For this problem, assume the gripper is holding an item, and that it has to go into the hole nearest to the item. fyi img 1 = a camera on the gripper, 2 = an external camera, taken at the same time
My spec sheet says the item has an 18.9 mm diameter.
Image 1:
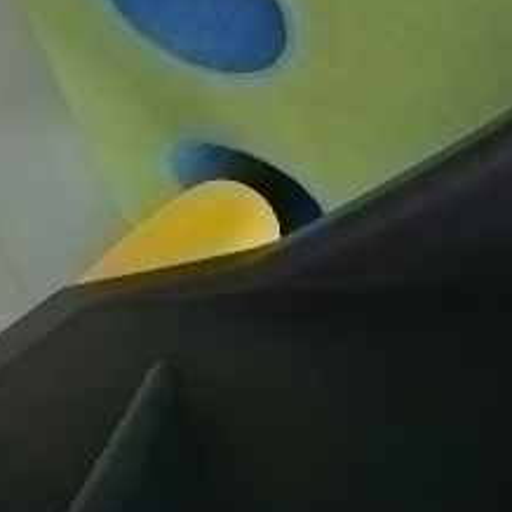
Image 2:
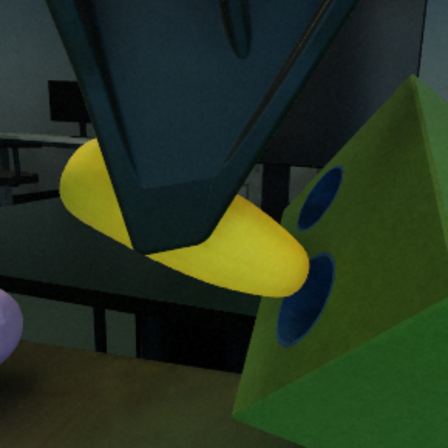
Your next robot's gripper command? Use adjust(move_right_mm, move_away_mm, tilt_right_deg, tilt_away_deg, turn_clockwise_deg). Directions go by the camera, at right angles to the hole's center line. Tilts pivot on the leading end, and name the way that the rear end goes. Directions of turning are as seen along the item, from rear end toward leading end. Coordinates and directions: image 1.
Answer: adjust(-0.2, 3.5, 7, 0, 0)
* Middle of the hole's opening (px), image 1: [249, 197]
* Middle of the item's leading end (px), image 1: [251, 197]
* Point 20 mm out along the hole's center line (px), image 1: [170, 340]
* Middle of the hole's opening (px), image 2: [304, 297]
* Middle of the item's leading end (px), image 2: [304, 278]
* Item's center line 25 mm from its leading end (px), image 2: [196, 225]
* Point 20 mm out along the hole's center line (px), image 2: [220, 252]
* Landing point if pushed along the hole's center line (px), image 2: [310, 281]
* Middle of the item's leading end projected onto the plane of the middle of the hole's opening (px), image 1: [257, 186]
